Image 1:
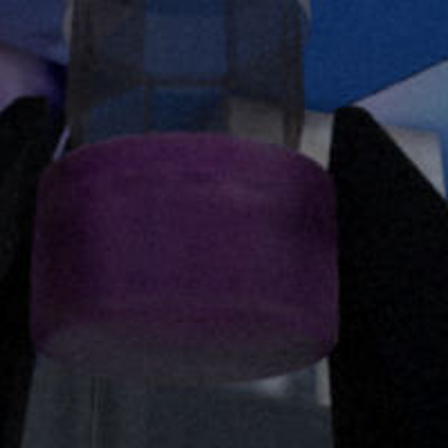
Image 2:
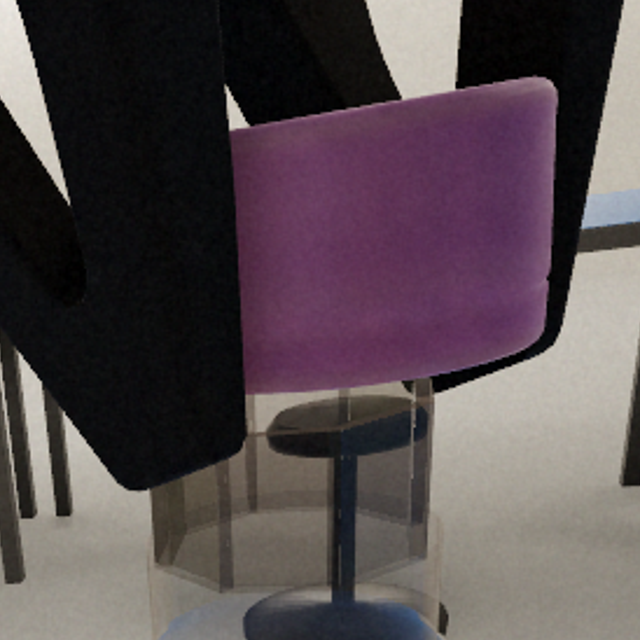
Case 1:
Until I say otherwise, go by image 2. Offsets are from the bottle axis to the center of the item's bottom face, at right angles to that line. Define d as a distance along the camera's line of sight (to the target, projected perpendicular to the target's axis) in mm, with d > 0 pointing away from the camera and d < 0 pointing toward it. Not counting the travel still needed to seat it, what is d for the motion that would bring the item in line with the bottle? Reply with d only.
4

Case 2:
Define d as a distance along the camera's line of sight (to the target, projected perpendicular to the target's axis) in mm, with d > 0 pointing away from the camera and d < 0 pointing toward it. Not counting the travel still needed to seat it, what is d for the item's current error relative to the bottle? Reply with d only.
-4

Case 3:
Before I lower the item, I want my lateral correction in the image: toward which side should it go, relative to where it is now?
The left.

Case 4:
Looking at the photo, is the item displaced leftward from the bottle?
No
